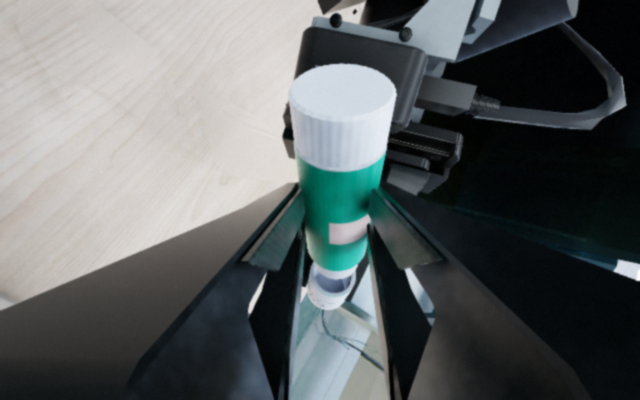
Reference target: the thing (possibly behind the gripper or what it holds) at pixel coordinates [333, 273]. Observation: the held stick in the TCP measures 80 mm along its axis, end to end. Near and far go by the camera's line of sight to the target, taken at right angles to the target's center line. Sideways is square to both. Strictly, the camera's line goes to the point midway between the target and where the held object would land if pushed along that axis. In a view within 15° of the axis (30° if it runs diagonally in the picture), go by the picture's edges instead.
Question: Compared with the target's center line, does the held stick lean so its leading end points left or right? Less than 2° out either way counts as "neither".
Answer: Right
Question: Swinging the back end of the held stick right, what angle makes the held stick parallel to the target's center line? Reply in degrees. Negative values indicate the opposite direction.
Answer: 8
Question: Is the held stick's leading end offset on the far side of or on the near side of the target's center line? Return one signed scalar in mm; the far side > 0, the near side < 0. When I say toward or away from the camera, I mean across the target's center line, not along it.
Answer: -3.6
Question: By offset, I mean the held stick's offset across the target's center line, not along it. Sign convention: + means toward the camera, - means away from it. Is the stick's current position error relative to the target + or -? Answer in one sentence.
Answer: The error is +.
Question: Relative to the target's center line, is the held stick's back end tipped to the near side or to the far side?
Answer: Far side
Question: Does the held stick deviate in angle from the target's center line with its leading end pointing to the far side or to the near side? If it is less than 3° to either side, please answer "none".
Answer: none
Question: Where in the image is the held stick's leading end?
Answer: [336, 257]
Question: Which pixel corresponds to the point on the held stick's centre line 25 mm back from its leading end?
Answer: [337, 226]
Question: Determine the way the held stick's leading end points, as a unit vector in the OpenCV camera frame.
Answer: [0.03, 0.63, 0.78]
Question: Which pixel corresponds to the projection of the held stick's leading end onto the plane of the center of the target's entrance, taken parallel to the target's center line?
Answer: [328, 278]
